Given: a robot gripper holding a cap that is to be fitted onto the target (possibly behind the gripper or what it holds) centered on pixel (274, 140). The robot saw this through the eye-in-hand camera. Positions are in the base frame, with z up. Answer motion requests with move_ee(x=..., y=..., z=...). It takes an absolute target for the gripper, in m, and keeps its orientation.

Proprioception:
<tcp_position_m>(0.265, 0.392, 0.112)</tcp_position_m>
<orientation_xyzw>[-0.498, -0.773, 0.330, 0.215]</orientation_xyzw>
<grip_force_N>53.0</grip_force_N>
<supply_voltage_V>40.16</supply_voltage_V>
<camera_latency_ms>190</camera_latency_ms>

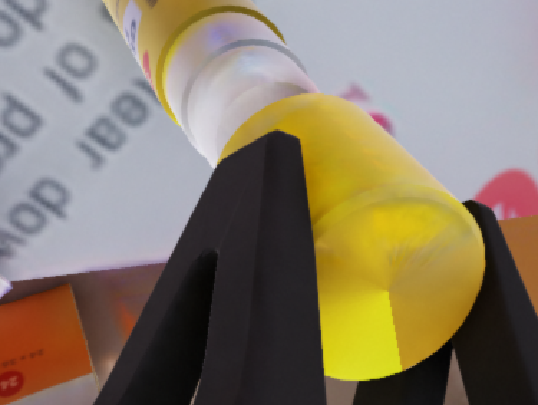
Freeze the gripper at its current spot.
move_ee(x=0.265, y=0.392, z=0.112)
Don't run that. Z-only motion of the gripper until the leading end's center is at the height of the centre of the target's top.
move_ee(x=0.265, y=0.392, z=0.095)
